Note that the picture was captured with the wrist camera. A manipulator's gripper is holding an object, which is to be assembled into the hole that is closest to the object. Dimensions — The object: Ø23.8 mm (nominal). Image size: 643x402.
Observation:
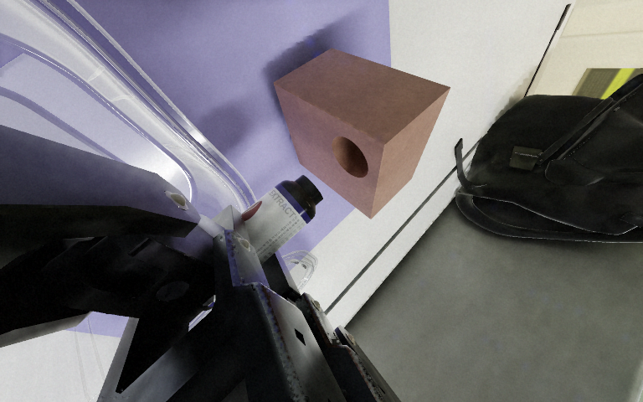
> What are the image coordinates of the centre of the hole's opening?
(349, 158)
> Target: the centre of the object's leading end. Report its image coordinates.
(312, 187)
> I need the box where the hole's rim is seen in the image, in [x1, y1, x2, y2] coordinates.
[331, 136, 368, 177]
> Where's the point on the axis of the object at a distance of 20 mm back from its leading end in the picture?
(281, 213)
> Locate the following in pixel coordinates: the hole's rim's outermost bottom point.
(364, 177)
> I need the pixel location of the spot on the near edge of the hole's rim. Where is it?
(359, 149)
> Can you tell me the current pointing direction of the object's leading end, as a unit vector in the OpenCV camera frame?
[0.74, -0.65, 0.17]
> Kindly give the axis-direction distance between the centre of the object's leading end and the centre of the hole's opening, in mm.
29.1 mm
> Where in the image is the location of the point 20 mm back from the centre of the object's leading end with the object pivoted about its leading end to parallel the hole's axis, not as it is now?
(281, 213)
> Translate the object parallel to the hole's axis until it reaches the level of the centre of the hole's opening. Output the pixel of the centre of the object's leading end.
(352, 154)
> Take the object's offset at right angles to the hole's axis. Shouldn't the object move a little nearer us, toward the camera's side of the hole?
No
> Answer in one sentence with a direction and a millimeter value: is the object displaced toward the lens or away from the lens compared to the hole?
It is displaced 5.2 mm toward the lens.
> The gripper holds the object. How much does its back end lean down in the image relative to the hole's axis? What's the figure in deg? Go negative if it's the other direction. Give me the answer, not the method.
0.7
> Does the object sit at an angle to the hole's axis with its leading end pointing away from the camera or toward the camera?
Toward
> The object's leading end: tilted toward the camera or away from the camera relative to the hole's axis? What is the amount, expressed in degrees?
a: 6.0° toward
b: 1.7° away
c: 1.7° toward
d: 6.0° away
a
